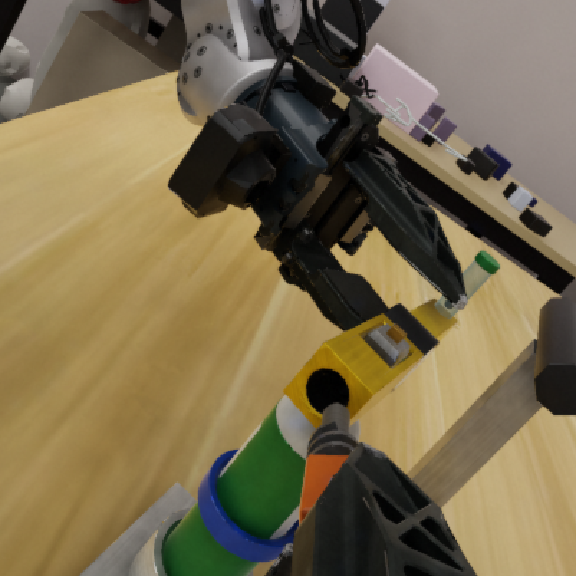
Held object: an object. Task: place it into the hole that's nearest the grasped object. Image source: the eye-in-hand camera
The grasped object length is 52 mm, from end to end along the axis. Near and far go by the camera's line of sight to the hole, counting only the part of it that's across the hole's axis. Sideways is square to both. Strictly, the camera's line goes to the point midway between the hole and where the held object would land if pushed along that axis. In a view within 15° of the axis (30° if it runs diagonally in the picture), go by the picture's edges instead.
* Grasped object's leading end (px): x=337, y=406
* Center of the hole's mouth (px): x=326, y=392
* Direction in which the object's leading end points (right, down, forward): [0.00, -0.27, 0.96]
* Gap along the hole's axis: 3.9 mm
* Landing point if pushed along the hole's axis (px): x=343, y=401

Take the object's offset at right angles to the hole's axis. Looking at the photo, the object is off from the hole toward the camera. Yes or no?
Yes

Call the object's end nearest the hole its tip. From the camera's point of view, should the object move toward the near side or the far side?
Toward the far side.

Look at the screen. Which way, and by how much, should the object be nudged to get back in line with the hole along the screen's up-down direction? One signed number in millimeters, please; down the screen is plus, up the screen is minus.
-4.4 mm

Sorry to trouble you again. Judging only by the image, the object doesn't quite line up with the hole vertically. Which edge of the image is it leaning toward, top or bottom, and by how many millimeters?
Bottom, 4.4 mm

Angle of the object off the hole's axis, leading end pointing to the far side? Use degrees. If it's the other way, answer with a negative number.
+11

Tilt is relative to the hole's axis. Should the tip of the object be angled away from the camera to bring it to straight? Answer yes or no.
no
